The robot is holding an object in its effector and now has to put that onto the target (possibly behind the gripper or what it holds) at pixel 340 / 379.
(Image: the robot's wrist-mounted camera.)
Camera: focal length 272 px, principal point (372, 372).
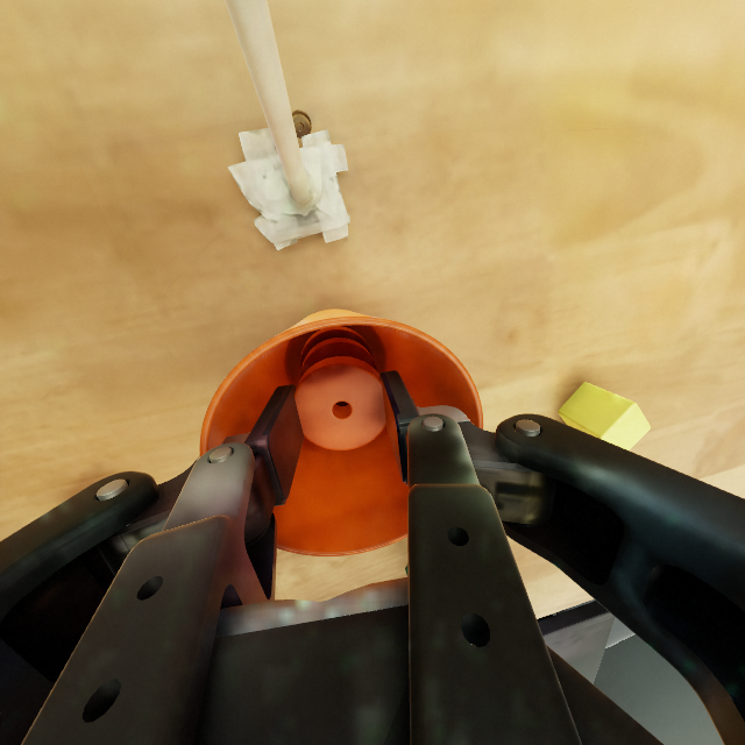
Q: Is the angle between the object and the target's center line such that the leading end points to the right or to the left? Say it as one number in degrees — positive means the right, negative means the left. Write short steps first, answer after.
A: Leading end at (342, 398)
10 mm back along its center line: (341, 410)
If it were straight, that would be at (344, 410)
The difference has a component of 2.6 px to the left
At about 2.69 px/mm, that's 2.6 / 2.69 = 1.0 mm
Its rear end leans asin(1.0 / 10) = 6° that way, so its leading end points to the right
Answer: 6

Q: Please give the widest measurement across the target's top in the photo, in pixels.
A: 78 px

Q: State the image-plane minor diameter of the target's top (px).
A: 71 px

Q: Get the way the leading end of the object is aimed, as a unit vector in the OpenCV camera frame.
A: [-0.09, -0.36, 0.93]

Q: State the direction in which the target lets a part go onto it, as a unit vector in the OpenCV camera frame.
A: [-0.18, -0.35, 0.92]

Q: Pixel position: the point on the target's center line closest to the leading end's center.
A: (344, 398)

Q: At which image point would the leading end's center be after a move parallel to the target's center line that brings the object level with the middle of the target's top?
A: (338, 379)

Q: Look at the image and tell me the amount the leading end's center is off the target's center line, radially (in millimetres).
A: 0.7 mm
